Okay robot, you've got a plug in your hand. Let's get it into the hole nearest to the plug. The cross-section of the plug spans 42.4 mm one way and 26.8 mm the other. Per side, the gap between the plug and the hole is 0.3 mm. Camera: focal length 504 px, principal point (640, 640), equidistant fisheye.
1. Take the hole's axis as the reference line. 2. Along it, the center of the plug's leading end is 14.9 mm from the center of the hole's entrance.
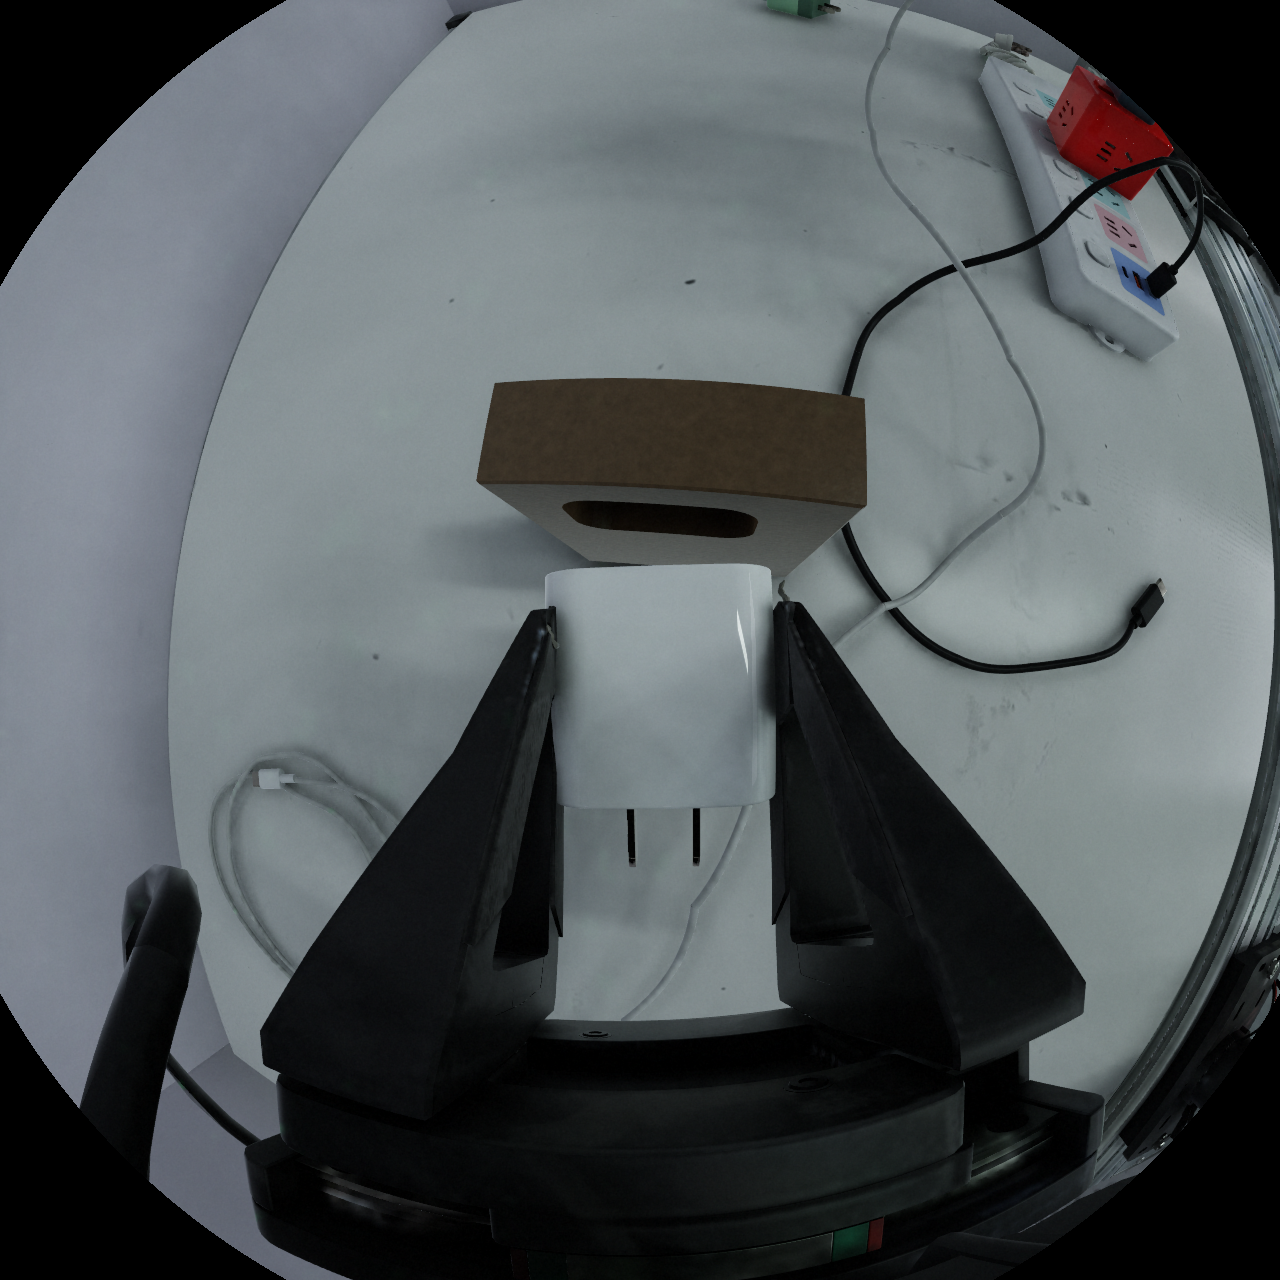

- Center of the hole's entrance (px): (660, 520)
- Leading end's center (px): (658, 577)
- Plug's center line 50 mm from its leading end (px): (663, 828)
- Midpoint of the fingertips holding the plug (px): (659, 631)
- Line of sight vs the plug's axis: 80 deg
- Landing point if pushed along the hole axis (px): (665, 504)
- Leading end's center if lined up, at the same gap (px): (654, 585)
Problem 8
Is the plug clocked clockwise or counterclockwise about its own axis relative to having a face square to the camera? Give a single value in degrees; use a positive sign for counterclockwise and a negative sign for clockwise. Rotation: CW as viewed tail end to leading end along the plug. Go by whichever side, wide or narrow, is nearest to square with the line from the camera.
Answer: 1
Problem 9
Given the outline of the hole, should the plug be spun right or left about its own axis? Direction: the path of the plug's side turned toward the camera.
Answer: Left
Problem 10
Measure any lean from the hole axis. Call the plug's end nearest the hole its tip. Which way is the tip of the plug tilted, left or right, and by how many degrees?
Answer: Left, 7 degrees
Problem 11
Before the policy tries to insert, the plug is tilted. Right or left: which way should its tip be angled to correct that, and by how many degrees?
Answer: Right, 7 degrees
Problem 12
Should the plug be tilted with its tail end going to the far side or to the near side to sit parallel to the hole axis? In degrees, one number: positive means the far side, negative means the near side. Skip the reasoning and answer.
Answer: 3
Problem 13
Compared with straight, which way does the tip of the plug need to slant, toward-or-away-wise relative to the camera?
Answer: Toward the camera
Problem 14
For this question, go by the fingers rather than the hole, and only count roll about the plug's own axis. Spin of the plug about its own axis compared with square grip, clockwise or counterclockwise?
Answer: Counterclockwise
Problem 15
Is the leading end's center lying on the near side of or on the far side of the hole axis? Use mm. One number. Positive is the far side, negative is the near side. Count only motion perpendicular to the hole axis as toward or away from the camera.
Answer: -13.6
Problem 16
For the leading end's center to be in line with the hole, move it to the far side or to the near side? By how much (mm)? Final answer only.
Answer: Far side, 13.6 mm
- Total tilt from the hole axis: 7 deg
